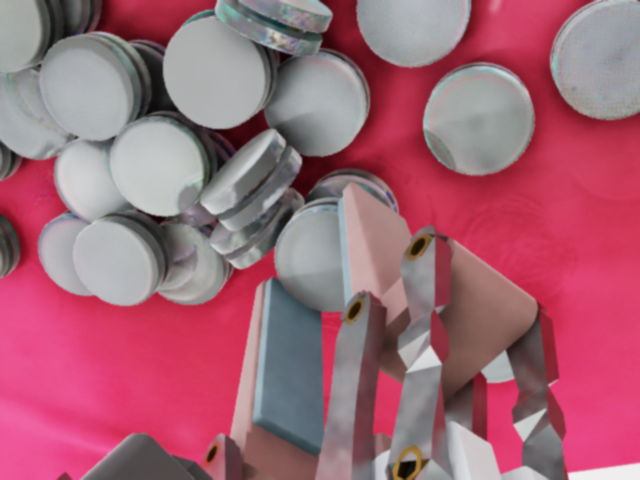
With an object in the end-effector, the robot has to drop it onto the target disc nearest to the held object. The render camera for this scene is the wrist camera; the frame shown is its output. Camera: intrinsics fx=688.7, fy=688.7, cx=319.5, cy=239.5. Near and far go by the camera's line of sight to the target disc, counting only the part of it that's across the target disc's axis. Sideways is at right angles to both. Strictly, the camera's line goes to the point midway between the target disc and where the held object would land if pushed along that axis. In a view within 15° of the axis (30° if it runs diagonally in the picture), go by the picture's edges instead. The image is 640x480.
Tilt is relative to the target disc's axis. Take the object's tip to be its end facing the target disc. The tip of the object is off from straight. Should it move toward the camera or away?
toward
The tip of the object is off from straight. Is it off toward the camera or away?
away
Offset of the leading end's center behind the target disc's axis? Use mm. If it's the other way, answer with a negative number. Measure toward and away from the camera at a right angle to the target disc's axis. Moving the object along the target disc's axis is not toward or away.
-0.2
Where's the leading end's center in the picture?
(335, 247)
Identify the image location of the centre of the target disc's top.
(345, 226)
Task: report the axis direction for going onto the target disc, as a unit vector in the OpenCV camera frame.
[0.22, -0.39, 0.90]
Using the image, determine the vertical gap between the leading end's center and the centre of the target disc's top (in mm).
18.4 mm
